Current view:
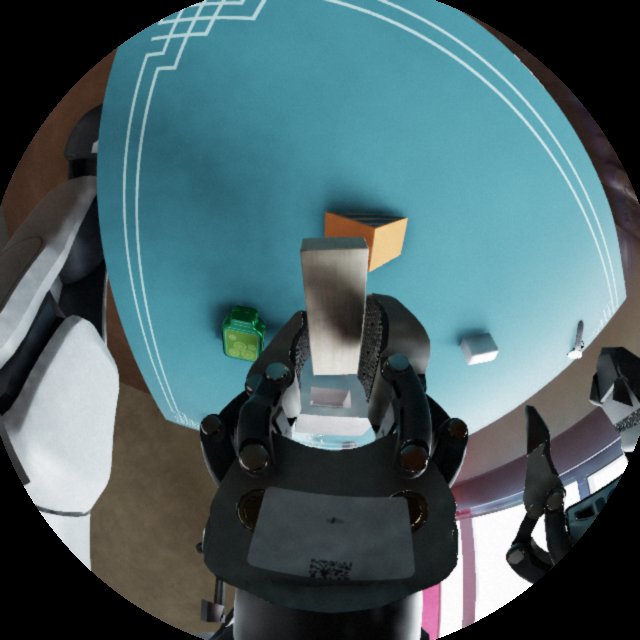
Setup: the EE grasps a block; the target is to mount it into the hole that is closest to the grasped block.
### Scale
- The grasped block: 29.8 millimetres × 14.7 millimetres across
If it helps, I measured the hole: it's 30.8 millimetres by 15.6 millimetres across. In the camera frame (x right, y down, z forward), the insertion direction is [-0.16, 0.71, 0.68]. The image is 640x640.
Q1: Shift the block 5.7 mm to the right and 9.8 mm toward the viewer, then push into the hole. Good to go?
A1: No. Swing the block's back end 12 deg to the right, pivoting on its leading end. Then make that move, and slide it straight in.
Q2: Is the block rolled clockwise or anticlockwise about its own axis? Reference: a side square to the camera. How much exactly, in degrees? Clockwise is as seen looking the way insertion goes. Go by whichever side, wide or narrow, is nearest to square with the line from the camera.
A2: anticlockwise, 2 deg
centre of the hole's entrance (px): [330, 397]
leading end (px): [334, 366]
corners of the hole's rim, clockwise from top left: [311, 386], [349, 390], [350, 407], [310, 404]
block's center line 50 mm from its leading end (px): [334, 311]
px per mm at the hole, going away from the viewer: 1.1
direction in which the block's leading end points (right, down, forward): [0.05, 0.75, 0.66]
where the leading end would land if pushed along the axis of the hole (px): [328, 384]
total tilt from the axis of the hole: 12 deg
